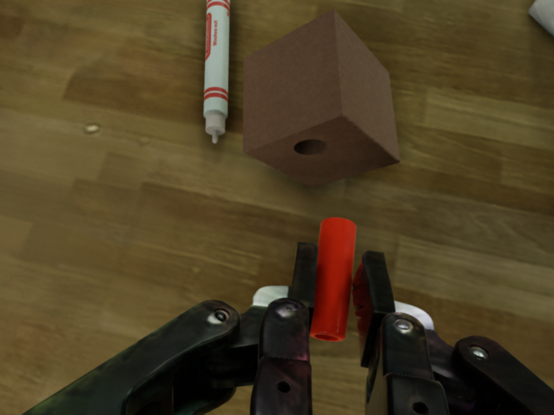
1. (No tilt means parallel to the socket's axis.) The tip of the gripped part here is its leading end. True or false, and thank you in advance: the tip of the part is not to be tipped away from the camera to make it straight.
True
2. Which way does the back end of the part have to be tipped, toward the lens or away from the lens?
Away from the lens
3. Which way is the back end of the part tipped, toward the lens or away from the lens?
Toward the lens
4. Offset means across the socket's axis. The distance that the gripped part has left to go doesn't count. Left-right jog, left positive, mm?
9.6 mm
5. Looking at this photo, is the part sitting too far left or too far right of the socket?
It's sitting too far right.
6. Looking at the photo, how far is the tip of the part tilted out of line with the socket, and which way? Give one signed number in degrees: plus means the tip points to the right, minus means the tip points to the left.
9°
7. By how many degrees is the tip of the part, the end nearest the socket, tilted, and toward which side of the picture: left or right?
9° to the right
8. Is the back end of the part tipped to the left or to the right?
left
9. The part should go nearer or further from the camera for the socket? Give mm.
Further, 2.8 mm.
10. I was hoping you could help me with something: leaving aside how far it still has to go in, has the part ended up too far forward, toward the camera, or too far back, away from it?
forward
